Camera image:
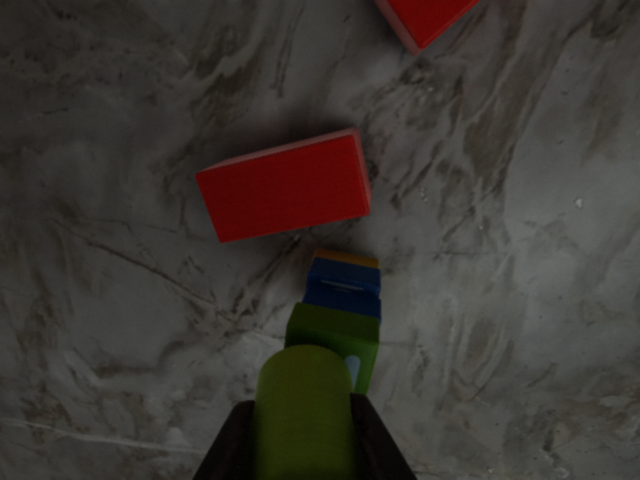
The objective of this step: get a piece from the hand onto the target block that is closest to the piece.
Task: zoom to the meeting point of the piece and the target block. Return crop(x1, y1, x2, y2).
crop(170, 200, 450, 480)
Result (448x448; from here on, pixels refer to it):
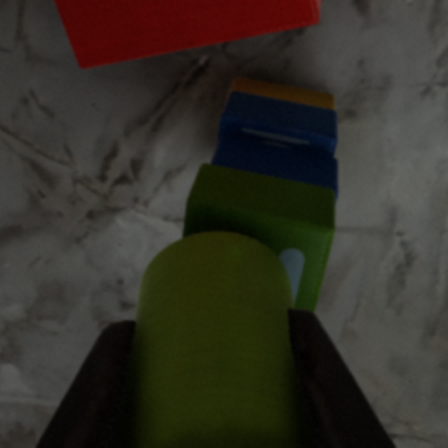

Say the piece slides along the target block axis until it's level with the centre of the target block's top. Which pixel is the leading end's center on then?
[220, 270]

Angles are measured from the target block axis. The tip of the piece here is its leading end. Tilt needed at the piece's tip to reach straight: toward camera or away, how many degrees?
Toward, 2.6°

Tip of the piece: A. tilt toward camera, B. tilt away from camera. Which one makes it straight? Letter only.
A

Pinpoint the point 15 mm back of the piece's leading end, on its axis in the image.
[216, 356]

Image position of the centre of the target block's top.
[249, 273]

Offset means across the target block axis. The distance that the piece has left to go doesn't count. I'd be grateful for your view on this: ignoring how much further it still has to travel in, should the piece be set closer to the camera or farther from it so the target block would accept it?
closer

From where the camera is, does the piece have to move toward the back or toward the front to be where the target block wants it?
front

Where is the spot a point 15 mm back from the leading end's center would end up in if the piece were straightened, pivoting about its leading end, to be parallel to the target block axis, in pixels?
[198, 356]

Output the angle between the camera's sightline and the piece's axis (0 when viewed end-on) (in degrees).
43.4

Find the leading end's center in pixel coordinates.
[215, 289]

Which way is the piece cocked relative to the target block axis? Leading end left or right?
left

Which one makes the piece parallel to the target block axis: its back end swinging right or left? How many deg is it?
11.4° left

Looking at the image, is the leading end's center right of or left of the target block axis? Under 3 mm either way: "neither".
left

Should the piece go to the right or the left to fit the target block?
It should go to the right.

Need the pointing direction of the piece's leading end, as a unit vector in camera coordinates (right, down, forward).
[-0.05, -0.37, 0.93]

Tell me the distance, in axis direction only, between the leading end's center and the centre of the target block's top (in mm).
5.2
